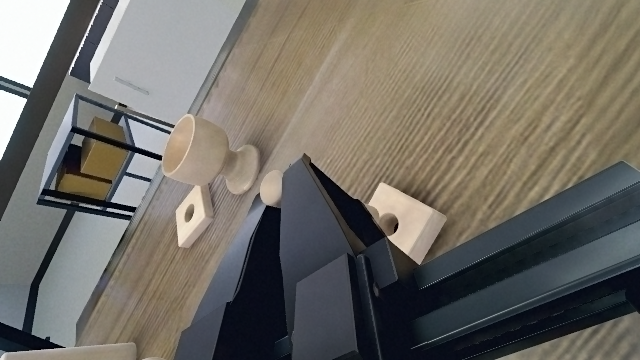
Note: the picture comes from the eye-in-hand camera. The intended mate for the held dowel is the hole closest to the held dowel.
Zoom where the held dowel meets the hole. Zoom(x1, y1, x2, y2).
zoom(340, 160, 440, 260)
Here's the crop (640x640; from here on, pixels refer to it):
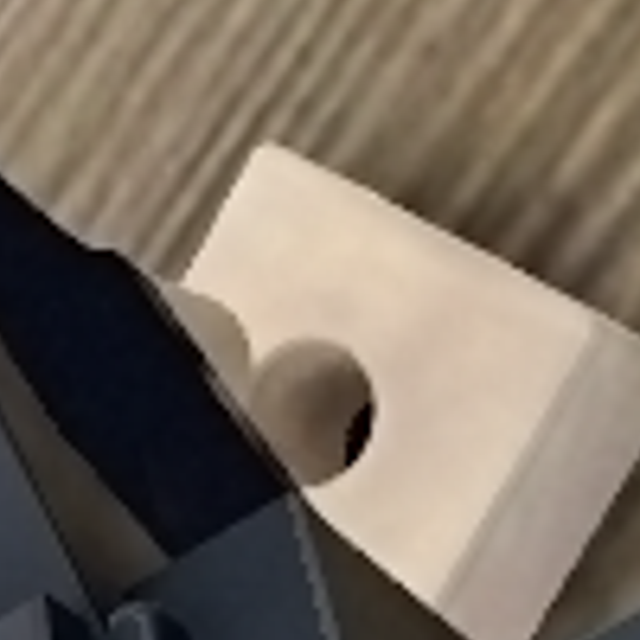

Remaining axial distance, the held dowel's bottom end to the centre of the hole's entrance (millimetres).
20.4 mm

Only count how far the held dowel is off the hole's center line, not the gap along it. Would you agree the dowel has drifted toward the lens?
Yes

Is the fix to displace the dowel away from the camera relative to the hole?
Yes

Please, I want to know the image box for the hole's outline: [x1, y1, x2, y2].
[237, 338, 370, 485]

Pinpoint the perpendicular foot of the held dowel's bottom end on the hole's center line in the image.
(131, 347)

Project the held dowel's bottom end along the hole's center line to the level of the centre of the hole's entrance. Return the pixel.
(354, 433)

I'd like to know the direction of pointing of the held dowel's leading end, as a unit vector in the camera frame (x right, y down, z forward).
[0.61, 0.25, 0.75]

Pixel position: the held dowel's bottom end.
(184, 370)

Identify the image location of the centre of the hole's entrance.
(302, 411)

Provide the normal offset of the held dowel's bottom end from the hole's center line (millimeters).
4.1
